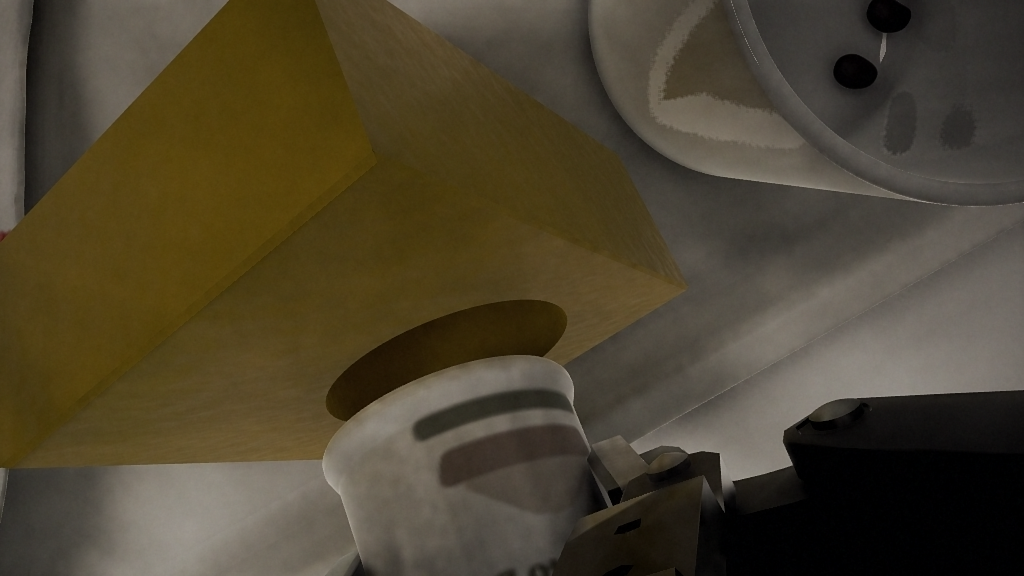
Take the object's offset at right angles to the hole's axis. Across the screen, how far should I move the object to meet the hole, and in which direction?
3.6 mm to the right
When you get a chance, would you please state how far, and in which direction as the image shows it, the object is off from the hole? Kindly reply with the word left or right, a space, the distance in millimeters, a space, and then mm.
left 3.6 mm
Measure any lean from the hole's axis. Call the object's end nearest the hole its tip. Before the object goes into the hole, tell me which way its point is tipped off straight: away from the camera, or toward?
Away
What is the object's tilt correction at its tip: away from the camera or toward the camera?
The tip needs 5° toward the camera.
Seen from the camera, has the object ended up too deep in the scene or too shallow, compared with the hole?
Too shallow
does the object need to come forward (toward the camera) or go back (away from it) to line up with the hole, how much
back, 4.5 mm
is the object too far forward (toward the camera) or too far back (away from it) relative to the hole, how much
too far forward, 4.5 mm
